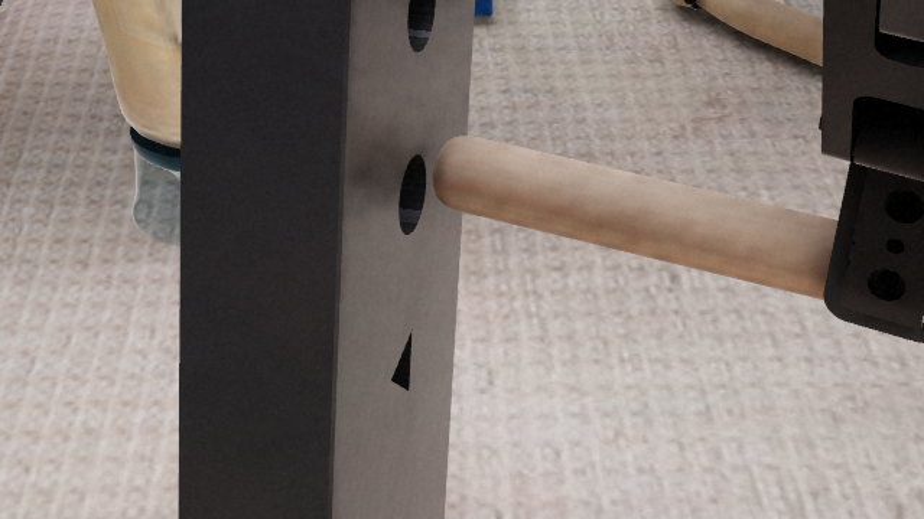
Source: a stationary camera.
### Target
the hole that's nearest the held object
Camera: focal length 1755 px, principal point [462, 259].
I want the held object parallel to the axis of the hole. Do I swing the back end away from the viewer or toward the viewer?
away

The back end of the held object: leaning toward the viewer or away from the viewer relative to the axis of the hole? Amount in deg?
toward, 5°

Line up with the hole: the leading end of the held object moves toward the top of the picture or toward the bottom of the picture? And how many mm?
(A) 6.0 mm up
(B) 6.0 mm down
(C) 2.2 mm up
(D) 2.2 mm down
B

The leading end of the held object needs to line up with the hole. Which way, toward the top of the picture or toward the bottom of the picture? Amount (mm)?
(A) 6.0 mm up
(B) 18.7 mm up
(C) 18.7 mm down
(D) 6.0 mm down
D

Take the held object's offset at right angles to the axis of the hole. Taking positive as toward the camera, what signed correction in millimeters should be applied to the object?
+6.2 mm

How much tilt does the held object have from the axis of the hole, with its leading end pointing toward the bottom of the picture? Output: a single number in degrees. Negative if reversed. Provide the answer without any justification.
-5

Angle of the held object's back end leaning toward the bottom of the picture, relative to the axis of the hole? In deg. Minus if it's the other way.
5
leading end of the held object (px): [440, 167]
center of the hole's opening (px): [412, 194]
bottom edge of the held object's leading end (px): [434, 198]
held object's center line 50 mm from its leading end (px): [681, 223]
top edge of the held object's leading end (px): [447, 136]
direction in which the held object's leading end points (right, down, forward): [-0.91, -0.23, 0.35]
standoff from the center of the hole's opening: 3.1 mm
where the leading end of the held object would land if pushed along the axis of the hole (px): [426, 165]
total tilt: 7°
